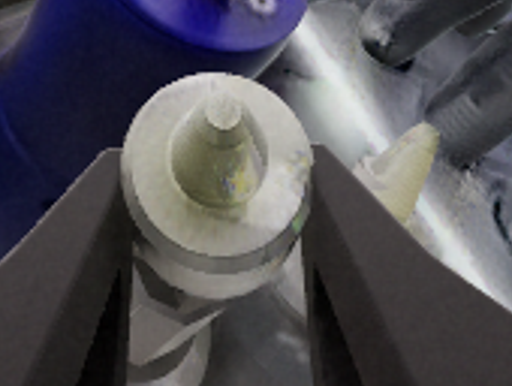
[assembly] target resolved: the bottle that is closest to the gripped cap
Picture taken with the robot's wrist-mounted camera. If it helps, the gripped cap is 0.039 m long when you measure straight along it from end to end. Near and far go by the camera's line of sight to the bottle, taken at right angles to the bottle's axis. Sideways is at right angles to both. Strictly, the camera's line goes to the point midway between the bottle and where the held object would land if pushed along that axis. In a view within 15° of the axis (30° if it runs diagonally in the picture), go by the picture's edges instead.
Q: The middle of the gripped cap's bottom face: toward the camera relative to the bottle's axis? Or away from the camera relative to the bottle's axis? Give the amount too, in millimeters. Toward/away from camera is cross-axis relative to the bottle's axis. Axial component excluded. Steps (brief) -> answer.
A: Leading end at (212, 209), bottle at (180, 259)
Gap along the axis ≈ 16.0 mm
Pushed straight on, it lands at (166, 255)
Its miss has a component of 7.4 px toward the camera
Scale that way ≈ 6.12 px/mm
Offset = 7.4 / 6.12 = 1.2 mm
=> 1.2 mm toward

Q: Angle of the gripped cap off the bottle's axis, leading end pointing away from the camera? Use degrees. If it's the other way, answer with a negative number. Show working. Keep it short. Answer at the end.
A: Leading end at (212, 209)
30 mm back along its center line: (214, 136)
If it were straight, that would be at (325, 95)
The difference has a component of 88.4 px toward the camera
At about 6.98 px/mm, that's 88.4 / 6.98 = 12.7 mm
Its tail end leans asin(12.7 / 30) = 25° that way, so its leading end points away from the camera
=> +25
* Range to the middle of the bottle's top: 13.8 cm
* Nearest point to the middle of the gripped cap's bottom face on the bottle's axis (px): (227, 214)
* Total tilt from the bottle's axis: 27°
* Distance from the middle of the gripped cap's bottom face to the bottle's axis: 2.1 mm
